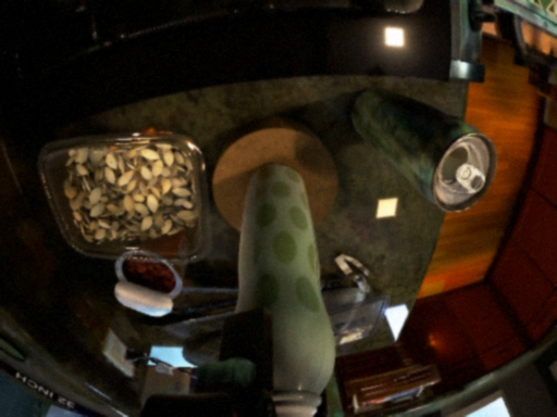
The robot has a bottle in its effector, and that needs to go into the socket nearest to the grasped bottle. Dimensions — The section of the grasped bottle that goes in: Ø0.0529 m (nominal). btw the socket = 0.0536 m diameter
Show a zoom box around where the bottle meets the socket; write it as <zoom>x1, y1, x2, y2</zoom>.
<zoom>110, 80, 440, 410</zoom>
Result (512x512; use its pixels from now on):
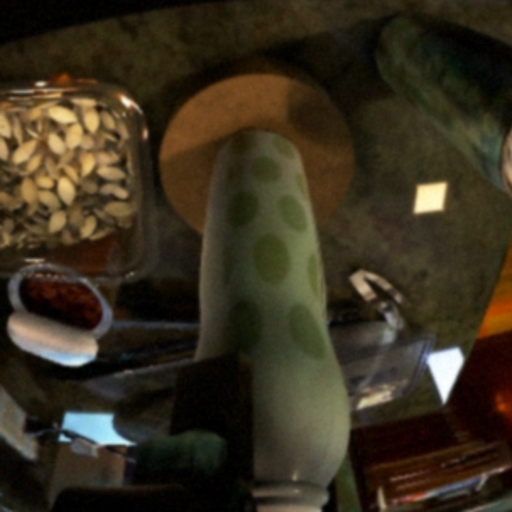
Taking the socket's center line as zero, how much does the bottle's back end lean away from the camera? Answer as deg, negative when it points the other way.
+2
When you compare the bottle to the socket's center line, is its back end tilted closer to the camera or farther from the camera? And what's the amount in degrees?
farther, 2 degrees
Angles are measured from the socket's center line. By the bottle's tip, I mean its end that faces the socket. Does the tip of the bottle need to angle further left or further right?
Further left
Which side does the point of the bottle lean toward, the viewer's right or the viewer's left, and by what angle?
The viewer's right, 3°
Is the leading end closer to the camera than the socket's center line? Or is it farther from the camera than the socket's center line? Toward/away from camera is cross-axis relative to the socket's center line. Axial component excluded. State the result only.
closer
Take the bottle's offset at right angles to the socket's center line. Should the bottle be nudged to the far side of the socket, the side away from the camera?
Yes
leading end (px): [258, 168]
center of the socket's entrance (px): [257, 170]
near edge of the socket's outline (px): [252, 129]
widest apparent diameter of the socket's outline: 88 px
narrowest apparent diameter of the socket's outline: 77 px
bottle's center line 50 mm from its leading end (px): [259, 219]
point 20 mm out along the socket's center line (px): [259, 187]
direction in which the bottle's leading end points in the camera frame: [-0.02, -0.56, 0.83]
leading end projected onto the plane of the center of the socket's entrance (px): [257, 165]
